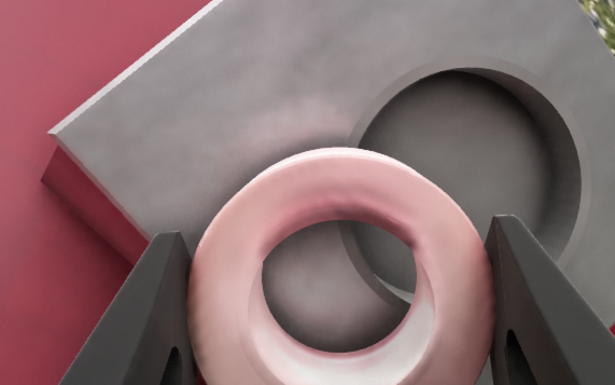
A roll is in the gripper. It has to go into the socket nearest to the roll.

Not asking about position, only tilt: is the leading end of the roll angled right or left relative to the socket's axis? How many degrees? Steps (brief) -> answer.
Leading end at (339, 277)
10 mm back along its center line: (340, 295)
If it were straight, that would be at (352, 295)
The difference has a component of 11.8 px left
At about 6.34 px/mm, that's 11.8 / 6.34 = 1.9 mm
Its back end leans asin(1.9 / 10) = 11° that way, so its leading end points right
Answer: Right, 11°
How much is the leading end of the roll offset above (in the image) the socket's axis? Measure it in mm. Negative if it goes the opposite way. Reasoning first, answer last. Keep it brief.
Leading end at (339, 277), socket at (469, 193)
Gap along the axis ≈ 5.6 mm
Pushed straight in, it lands at (333, 269)
Its miss has a component of 69.7 px down in the image
Scale that way ≈ 5.41 px/mm
Offset = 69.7 / 5.41 = 12.9 mm
Answer: -12.9
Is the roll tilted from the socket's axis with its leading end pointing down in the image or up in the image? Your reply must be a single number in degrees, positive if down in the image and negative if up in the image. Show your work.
Leading end at (339, 277)
10 mm back along its center line: (340, 295)
If it were straight, that would be at (352, 295)
The difference has a component of 1.0 px up in the image
At about 6.31 px/mm, that's 1.0 / 6.31 = 0.2 mm
Its back end leans asin(0.2 / 10) = 1° that way, so its leading end points down in the image
Answer: 1
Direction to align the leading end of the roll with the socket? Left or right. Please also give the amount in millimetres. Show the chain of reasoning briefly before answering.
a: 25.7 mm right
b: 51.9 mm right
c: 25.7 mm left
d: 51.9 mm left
Leading end at (339, 277), socket at (469, 193)
Gap along the axis ≈ 5.6 mm
Pushed straight in, it lands at (333, 269)
Its miss has a component of 135.3 px left
Scale that way ≈ 5.27 px/mm
Offset = 135.3 / 5.27 = 25.7 mm
Answer: a
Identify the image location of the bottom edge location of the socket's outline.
(466, 314)
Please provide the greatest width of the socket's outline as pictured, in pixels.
249 px
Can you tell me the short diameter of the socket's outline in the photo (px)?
230 px
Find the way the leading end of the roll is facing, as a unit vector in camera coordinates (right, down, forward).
[-0.01, -0.09, 1.00]
